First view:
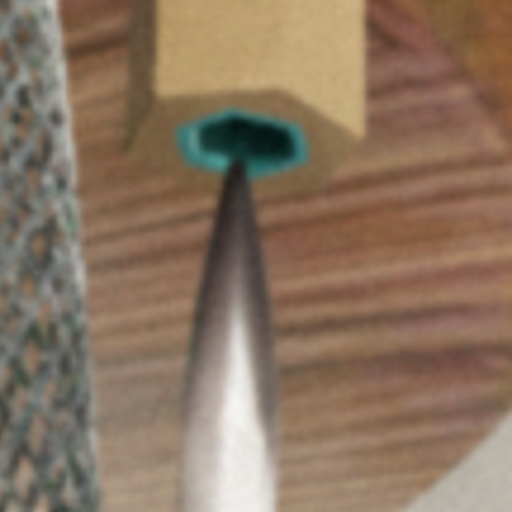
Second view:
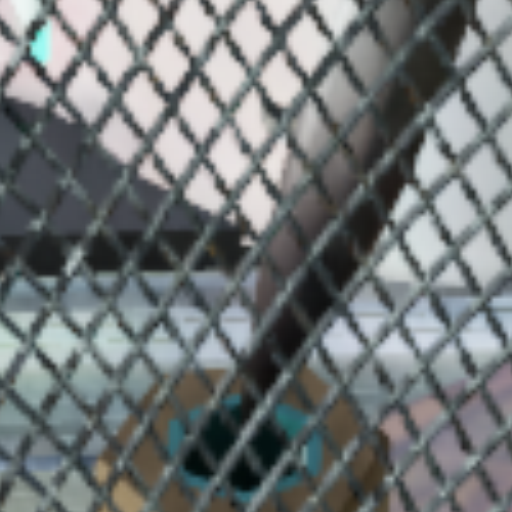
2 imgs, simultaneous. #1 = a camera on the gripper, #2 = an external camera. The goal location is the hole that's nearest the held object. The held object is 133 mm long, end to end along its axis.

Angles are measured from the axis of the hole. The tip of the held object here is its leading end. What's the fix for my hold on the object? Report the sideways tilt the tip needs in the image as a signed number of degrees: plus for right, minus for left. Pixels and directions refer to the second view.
17.6°

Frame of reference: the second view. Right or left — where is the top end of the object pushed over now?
It is pushed over to the right.

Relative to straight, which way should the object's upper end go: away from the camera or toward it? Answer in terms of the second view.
Its upper end should go toward the camera.

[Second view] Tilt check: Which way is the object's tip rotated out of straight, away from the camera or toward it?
The tip is rotated 7.4° toward the camera.
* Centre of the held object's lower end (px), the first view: (237, 162)
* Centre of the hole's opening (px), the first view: (242, 145)
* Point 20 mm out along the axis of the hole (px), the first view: (237, 353)
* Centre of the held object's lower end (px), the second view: (248, 431)
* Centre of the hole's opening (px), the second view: (244, 446)
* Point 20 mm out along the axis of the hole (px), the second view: (242, 215)
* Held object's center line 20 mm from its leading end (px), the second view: (338, 188)
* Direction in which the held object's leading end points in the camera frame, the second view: [-0.35, 0.83, 0.44]
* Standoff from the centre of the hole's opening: 1.7 mm
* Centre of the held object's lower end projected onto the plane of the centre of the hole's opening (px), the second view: (248, 449)
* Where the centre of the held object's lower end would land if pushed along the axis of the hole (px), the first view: (237, 145)

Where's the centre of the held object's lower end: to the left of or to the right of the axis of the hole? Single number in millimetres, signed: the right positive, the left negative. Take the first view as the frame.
-0.4

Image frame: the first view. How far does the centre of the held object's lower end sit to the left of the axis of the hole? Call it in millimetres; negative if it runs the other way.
0.4
